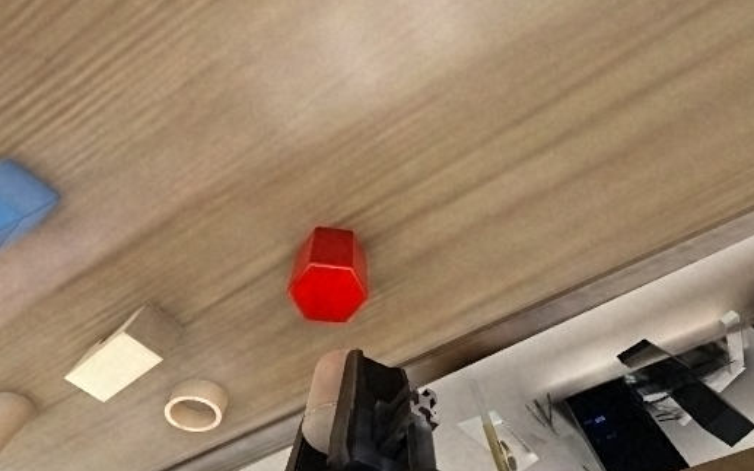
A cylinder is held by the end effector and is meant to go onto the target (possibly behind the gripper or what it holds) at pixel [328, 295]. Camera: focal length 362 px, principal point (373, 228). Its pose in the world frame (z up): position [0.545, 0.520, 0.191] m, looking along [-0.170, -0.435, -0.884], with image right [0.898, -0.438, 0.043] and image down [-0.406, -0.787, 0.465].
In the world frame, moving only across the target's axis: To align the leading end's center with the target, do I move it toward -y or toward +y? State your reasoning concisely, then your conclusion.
Move to the right ≈ -11.4 mm, along [0.85, -0.52, 0.00]
Move further from the camera ≈ -14.8 mm, along [-0.52, -0.85, 0.00]
y: -11.4 × -0.52 + -14.8 × -0.85 = 18.5 mm
Answer: +y
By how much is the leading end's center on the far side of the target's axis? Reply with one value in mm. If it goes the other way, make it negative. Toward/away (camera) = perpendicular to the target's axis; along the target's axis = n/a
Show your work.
Leading end at (346, 373), target at (328, 295)
Gap along the axis ≈ 36.2 mm
Pushed straight on, it lands at (348, 318)
Its miss has a component of 21.9 px further from the camera
Scale that way ≈ 1.48 px/mm
Offset = 21.9 / 1.48 = 14.8 mm
Answer: 14.8
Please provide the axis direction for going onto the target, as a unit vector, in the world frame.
[0.00, 0.00, -1.00]
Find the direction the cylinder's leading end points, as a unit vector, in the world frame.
[0.03, -0.10, -0.99]
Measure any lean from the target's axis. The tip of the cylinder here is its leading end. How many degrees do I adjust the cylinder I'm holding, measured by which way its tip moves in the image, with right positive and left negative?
-4°
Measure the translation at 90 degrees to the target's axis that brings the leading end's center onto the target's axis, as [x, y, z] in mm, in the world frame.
[-2.0, 18.6, 0.0]
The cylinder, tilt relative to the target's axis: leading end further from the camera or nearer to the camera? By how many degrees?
Further, 4°
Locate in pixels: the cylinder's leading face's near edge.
(349, 348)
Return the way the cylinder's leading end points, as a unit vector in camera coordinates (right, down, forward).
[0.03, -0.40, 0.92]
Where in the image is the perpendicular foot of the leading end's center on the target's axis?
(322, 348)
